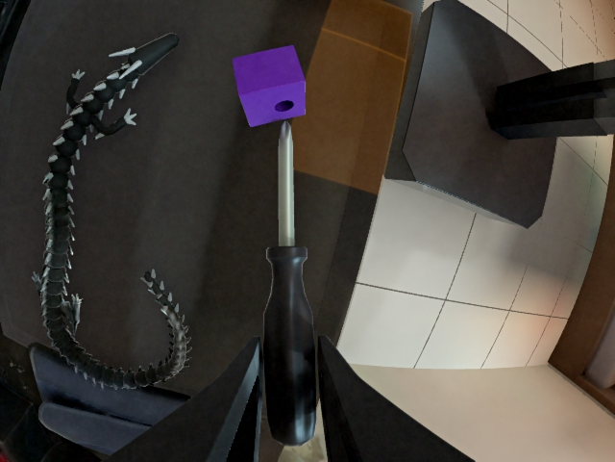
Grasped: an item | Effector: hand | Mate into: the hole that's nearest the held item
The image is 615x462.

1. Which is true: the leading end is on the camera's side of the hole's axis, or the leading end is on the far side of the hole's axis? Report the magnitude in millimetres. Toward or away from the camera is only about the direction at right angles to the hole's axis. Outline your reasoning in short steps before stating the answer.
Leading end at (285, 121), hole at (284, 106)
Gap along the axis ≈ 2.2 mm
Pushed straight in, it lands at (284, 117)
Its miss has a component of 10.9 px away from the camera
Scale that way ≈ 1.27 px/mm
Offset = 10.9 / 1.27 = 8.6 mm
Answer: far side, 8.6 mm
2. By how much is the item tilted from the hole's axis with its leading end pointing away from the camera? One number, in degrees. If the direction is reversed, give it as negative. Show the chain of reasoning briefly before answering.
If it were straight, the item would be seen about 60° from end-on
It's seen about 60° from end-on
Its back end leans 60 - 60 = 0°
Answer: 0
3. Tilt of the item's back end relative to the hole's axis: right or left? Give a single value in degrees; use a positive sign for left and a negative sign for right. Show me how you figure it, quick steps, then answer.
Leading end at (285, 121)
50 mm back along its center line: (286, 241)
If it were straight, that would be at (316, 237)
The difference has a component of 29.4 px left
At about 2.7 px/mm, that's 29.4 / 2.7 = 10.9 mm
Its back end leans asin(10.9 / 50) = 13° that way, so its leading end points right
Answer: +13
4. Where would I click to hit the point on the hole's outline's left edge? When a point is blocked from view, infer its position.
(274, 108)
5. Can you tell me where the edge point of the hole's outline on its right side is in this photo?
(293, 103)
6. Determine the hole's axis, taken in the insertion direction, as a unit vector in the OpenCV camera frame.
[-0.24, -0.96, 0.14]
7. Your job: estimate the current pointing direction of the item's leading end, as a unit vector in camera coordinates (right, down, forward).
[-0.03, -0.99, 0.15]
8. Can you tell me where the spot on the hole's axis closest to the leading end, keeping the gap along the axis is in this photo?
(285, 110)
